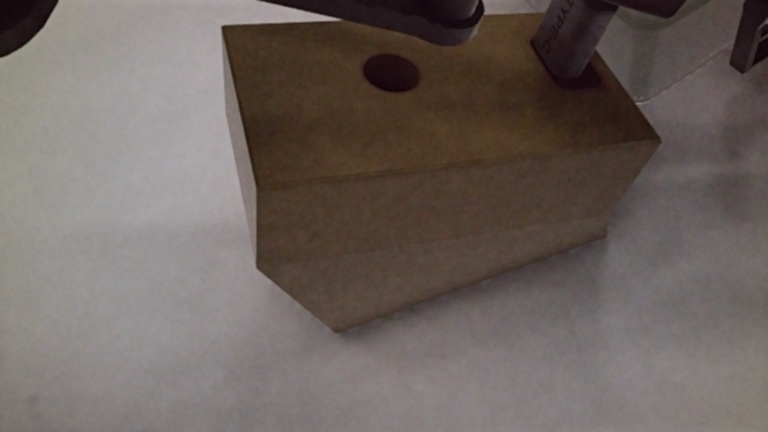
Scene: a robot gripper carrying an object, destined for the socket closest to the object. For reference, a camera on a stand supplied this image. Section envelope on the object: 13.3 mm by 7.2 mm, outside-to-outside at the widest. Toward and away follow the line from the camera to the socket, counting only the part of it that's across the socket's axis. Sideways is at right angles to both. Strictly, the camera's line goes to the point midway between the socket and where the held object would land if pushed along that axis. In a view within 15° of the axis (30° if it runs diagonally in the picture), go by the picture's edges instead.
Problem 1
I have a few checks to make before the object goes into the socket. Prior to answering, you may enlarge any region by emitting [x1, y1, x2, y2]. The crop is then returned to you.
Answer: [460, 0, 650, 190]
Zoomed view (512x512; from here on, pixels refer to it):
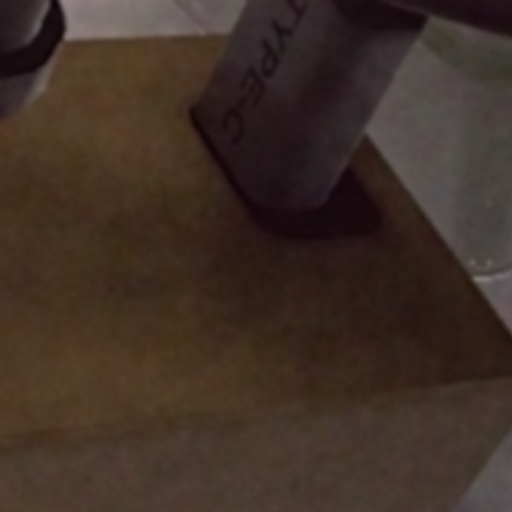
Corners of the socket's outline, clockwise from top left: (176, 100), (297, 93), (396, 233), (268, 244)
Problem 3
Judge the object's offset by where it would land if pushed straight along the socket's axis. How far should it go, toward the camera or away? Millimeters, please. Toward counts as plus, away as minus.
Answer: -2 mm
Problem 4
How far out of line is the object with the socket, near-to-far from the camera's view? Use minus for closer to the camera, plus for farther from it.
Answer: -2 mm
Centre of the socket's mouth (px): (283, 165)
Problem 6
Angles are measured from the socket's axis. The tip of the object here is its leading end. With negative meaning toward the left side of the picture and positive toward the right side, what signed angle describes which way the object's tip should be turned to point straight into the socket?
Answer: +3°
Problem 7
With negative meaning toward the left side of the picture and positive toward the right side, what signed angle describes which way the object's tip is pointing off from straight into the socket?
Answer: -3°
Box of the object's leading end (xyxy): [185, 101, 333, 210]
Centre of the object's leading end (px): (257, 154)
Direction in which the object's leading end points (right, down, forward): [-0.22, 0.62, 0.76]
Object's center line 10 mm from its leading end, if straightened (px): (307, 47)
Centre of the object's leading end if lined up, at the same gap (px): (291, 149)
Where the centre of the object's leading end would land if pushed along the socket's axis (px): (250, 170)
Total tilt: 4 deg
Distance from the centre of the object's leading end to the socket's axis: 3 mm
